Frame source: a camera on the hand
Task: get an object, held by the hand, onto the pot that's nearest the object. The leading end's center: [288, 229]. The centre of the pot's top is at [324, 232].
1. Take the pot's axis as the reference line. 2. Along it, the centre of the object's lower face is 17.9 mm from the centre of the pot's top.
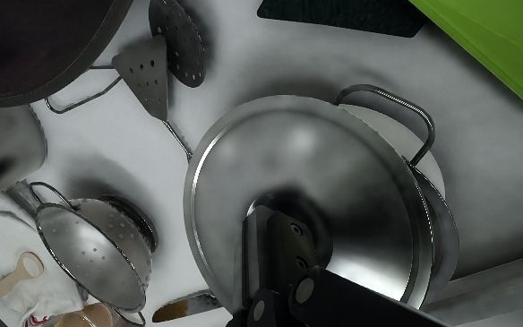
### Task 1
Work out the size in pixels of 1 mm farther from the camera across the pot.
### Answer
1.7
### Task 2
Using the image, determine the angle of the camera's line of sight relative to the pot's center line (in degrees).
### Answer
46°
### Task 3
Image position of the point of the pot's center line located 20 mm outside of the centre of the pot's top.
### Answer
[310, 267]
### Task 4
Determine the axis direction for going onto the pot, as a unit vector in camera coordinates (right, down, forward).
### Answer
[0.41, -0.51, 0.75]
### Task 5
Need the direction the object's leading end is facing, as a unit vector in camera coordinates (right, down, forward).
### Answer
[0.52, -0.16, 0.84]
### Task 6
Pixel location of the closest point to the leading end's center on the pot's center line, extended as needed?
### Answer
[312, 263]
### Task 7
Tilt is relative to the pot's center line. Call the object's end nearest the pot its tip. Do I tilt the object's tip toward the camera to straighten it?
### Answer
Yes.
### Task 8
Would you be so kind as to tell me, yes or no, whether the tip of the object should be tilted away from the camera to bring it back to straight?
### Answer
No
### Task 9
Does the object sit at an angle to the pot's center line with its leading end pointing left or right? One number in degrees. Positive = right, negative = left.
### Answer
+12
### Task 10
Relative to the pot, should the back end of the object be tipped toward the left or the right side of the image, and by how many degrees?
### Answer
Toward the right side, 12 degrees
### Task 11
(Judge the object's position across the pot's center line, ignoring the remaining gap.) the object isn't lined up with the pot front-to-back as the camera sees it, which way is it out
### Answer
forward, toward the camera
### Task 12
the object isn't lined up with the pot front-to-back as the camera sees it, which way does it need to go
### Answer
back, away from the camera
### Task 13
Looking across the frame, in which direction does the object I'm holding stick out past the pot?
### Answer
To the left.
